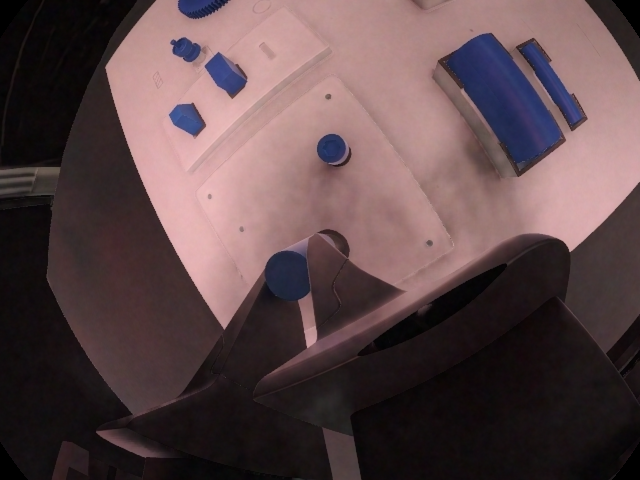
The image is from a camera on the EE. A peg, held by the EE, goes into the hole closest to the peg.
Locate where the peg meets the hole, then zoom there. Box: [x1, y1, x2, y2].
[270, 200, 380, 310]
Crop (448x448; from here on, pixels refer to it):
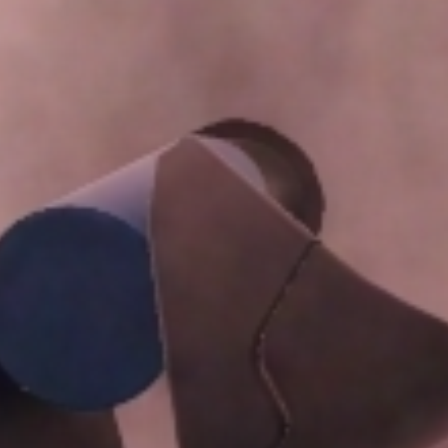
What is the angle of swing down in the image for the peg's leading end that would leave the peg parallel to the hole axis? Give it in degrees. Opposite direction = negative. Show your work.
Leading end at (203, 203)
30 mm back along its center line: (137, 256)
If it were straight, that would be at (118, 270)
The difference has a component of 14.9 px up in the image
At about 10.47 px/mm, that's 14.9 / 10.47 = 1.4 mm
Its tail end leans asin(1.4 / 30) = 3° that way, so its leading end points down in the image
So: -3
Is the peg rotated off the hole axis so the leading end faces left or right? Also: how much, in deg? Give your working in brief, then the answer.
Leading end at (203, 203)
30 mm back along its center line: (137, 256)
If it were straight, that would be at (118, 270)
The difference has a component of 19.4 px right
At about 10.31 px/mm, that's 19.4 / 10.31 = 1.9 mm
Its tail end leans asin(1.9 / 30) = 4° that way, so its leading end points left
So: left, 4 degrees
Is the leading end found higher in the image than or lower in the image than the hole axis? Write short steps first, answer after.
Leading end at (203, 203), hole at (239, 205)
Gap along the axis ≈ 9.0 mm
Pushed straight in, it lands at (221, 188)
Its miss has a component of 16.5 px up in the image
Scale that way ≈ 7.72 px/mm
Offset = 16.5 / 7.72 = 2.1 mm
So: higher
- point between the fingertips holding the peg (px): (114, 252)
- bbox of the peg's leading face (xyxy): [137, 136, 270, 269]
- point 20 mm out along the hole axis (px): (197, 244)
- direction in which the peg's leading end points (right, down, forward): [0.20, -0.13, 0.97]
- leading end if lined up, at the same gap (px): (222, 221)
